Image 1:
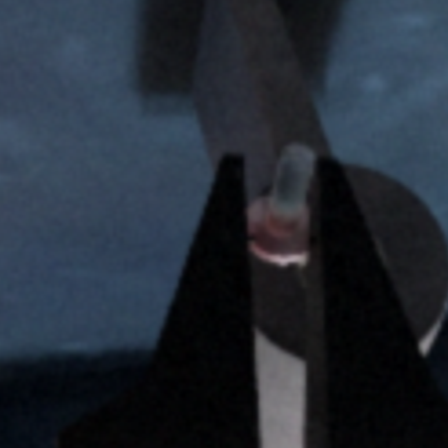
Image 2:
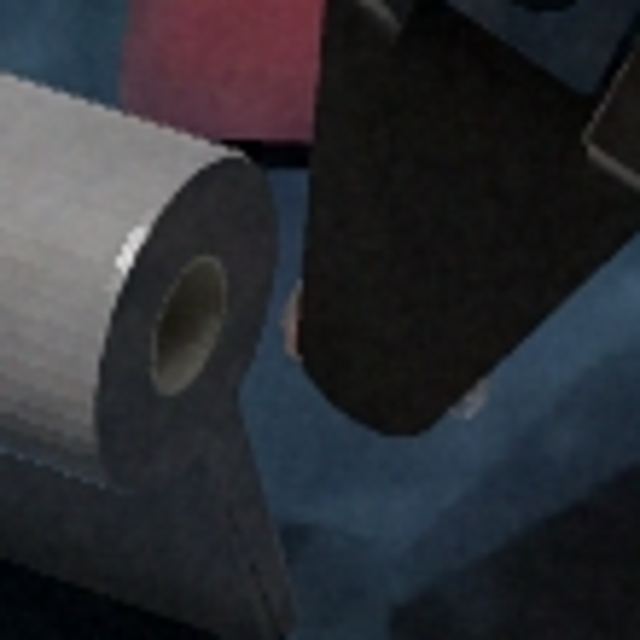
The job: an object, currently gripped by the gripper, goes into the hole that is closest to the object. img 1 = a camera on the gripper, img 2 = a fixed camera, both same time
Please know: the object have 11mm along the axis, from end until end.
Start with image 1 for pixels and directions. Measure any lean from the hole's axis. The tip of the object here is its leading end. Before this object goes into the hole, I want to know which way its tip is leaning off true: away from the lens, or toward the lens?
Toward the lens
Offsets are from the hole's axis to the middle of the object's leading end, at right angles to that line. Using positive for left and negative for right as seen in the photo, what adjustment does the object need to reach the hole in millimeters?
-5.2 mm
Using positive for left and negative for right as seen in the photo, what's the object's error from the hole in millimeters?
+5.2 mm
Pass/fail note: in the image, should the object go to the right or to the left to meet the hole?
To the right
